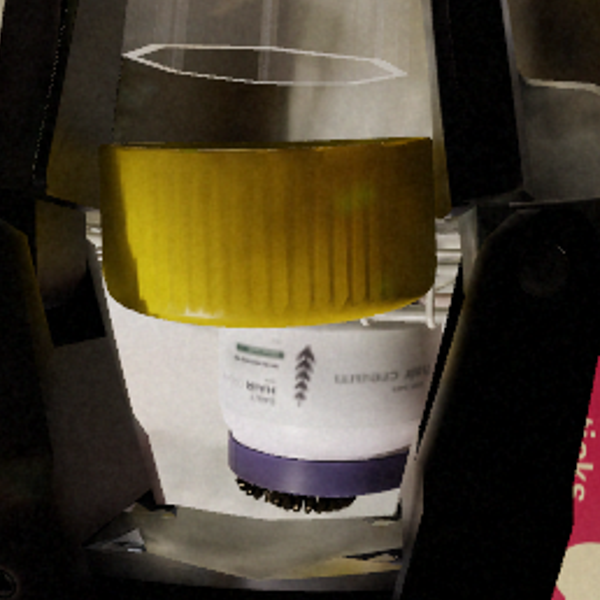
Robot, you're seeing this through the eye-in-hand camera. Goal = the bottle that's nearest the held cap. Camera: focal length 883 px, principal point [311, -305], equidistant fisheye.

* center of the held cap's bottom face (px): [265, 144]
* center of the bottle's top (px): [265, 68]
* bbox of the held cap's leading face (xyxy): [98, 136, 431, 149]
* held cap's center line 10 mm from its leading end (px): [268, 235]
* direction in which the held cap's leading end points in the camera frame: [-0.04, -0.88, 0.46]
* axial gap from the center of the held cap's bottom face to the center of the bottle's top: 8 mm
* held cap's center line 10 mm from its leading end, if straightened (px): [259, 236]
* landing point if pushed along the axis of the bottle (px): [269, 74]

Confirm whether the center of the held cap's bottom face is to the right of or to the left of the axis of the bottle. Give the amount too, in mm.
1 mm right

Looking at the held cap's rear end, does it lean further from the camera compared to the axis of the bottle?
yes

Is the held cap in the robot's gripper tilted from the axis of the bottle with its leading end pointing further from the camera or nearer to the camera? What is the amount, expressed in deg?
3 degrees nearer

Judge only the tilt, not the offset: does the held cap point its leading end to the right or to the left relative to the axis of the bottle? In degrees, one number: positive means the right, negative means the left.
-5

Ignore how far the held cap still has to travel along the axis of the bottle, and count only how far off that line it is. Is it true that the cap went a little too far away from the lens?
Yes
